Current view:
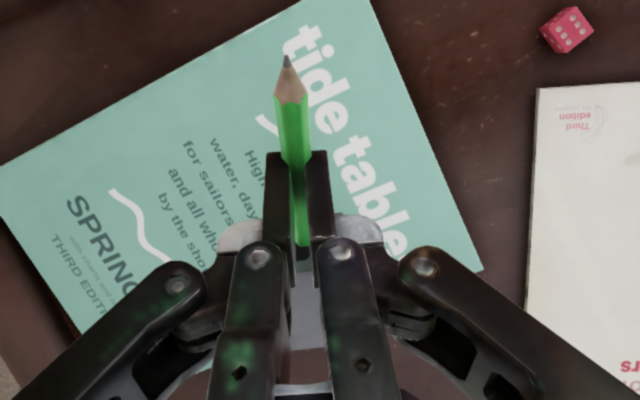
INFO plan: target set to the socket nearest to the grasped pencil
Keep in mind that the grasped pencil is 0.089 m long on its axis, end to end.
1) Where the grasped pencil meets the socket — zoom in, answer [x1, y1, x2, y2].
[220, 160, 370, 310]
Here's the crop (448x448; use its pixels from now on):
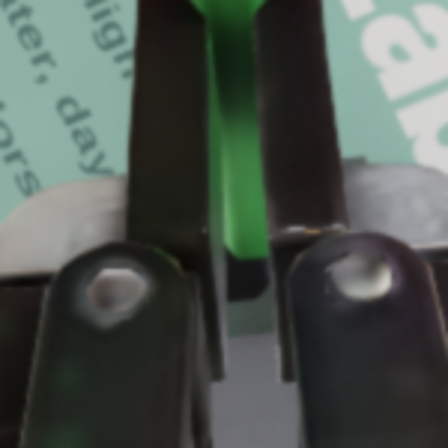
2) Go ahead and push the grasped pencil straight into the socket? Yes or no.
No. Swing the grasped pencil's back end 2° to the left and 20° away from the viewer, pivoting on its leading end. Shift the grasped pencil 3.5 mm to the left and 1.8 mm toward the viewer. Then guide it straight in.
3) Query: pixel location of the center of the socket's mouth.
(233, 270)
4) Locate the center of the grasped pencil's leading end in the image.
(253, 231)
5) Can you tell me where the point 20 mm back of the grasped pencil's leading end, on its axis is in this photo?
(245, 151)
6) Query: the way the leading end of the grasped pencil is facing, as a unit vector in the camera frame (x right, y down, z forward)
[0.02, 0.54, 0.84]
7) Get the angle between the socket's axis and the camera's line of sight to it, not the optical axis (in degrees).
47°
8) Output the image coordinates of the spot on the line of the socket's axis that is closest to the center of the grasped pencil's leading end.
(228, 246)
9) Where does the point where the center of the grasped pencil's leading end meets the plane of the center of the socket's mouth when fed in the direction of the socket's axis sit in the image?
(258, 255)
